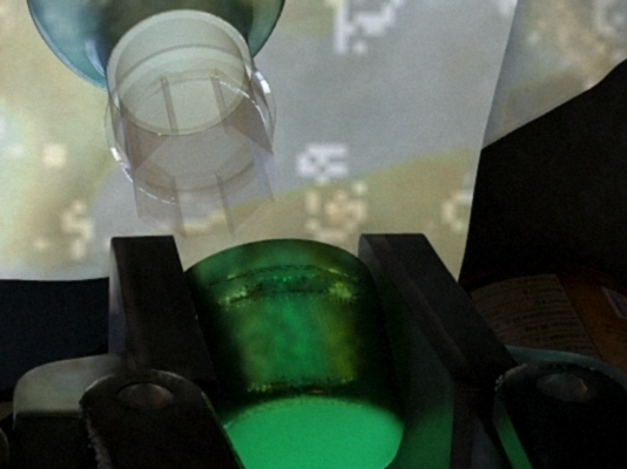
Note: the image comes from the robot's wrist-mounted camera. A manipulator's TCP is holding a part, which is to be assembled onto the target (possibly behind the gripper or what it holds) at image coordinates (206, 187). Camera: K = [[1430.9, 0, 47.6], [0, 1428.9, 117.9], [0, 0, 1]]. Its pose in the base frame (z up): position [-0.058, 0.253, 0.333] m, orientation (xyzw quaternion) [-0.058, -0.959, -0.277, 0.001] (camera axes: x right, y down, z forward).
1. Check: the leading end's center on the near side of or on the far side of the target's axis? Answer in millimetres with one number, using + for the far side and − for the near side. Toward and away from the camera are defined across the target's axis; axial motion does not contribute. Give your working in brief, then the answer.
Leading end at (266, 302), target at (206, 187)
Gap along the axis ≈ 34.3 mm
Pushed straight on, it lands at (225, 142)
Its miss has a component of 39.9 px to the near side
Scale that way ≈ 5.94 px/mm
Offset = 39.9 / 5.94 = 6.7 mm
So: -6.7

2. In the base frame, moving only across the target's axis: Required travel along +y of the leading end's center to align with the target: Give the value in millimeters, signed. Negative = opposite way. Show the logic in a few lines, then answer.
Move right ≈ -4.0 mm, along [-0.99, -0.14, 0.00]
Move to the far side ≈ 6.7 mm, along [-0.14, 0.99, 0.00]
y: -4.0 × -0.14 + 6.7 × 0.99 = 7.2 mm
So: 7.2

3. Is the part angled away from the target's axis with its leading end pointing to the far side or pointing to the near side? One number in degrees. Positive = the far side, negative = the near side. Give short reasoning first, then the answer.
Leading end at (266, 302)
10 mm back along its center line: (280, 376)
If it were straight, that would be at (281, 359)
The difference has a component of 18.2 px to the far side
At about 6.69 px/mm, that's 18.2 / 6.69 = 2.7 mm
Its back end leans asin(2.7 / 10) = 16° that way, so its leading end points to the near side
So: -16

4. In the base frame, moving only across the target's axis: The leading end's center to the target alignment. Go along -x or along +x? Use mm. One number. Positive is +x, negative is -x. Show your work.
Move right ≈ -4.0 mm, along [-0.99, -0.14, 0.00]
Move to the far side ≈ 6.7 mm, along [-0.14, 0.99, 0.00]
x: -4.0 × -0.99 + 6.7 × -0.14 = 3.0 mm
So: 3.0

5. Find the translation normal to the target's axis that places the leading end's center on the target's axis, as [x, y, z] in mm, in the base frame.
[3.0, 7.2, 0.0]

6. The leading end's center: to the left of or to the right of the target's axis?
right

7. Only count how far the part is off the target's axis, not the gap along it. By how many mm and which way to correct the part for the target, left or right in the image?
4.0 mm left

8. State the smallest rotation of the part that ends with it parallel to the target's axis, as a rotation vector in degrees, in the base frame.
[16, 0, 0]

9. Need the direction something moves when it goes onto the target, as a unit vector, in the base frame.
[0.00, 0.00, -1.00]

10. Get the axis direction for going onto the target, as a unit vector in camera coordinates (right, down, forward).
[-0.03, -0.53, 0.85]

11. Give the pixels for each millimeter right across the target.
7.2

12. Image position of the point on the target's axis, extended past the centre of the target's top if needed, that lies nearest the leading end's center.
(243, 351)
